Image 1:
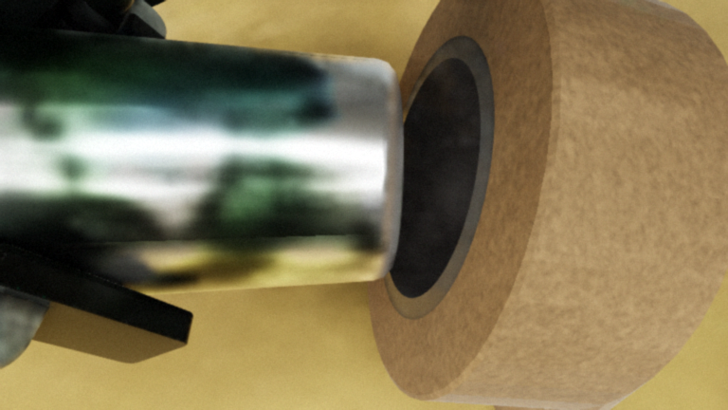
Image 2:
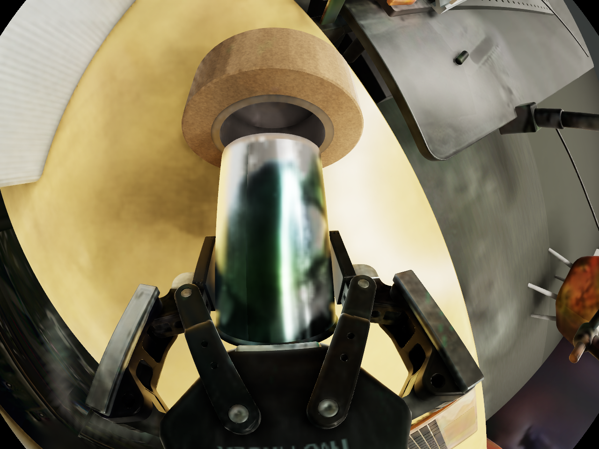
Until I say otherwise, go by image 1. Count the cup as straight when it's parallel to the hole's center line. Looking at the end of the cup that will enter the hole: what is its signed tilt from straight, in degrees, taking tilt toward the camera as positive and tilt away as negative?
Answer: 9.8°

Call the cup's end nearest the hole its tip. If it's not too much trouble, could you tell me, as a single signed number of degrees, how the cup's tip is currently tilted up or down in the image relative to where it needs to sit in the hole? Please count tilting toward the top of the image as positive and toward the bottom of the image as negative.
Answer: +9.5°

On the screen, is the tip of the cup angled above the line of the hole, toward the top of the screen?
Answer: Yes
